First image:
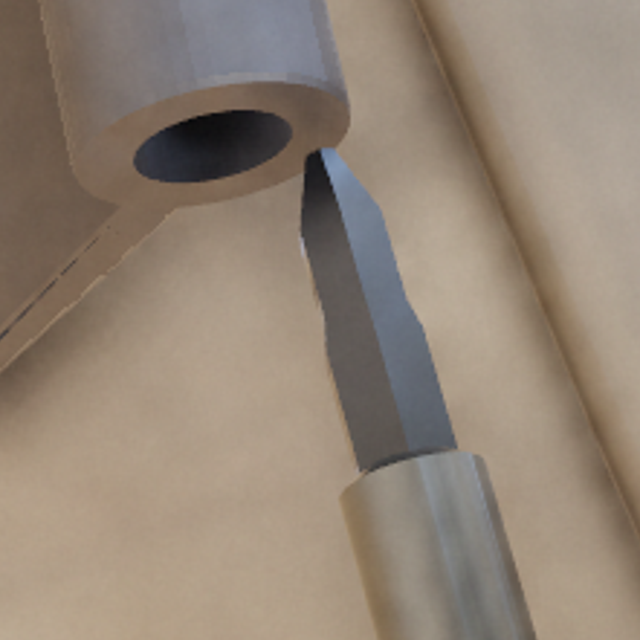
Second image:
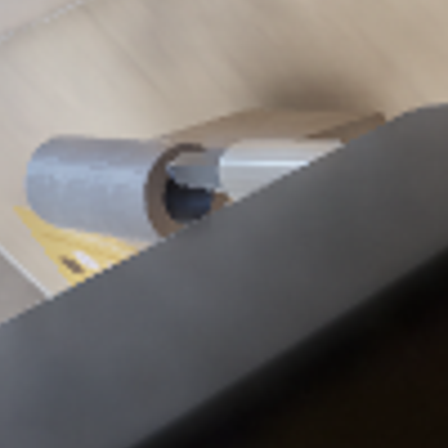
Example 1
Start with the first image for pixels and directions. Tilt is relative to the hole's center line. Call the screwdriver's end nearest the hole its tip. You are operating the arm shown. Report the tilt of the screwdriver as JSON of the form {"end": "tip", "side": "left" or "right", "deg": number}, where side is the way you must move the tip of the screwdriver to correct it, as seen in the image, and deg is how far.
{"end": "tip", "side": "right", "deg": 3}

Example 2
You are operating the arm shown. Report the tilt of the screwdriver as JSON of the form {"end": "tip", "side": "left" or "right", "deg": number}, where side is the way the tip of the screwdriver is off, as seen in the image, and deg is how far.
{"end": "tip", "side": "left", "deg": 3}

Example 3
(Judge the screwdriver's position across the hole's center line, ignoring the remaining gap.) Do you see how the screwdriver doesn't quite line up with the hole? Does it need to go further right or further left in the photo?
It needs to go further left.

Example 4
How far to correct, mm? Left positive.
6.2 mm

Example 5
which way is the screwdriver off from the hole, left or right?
right
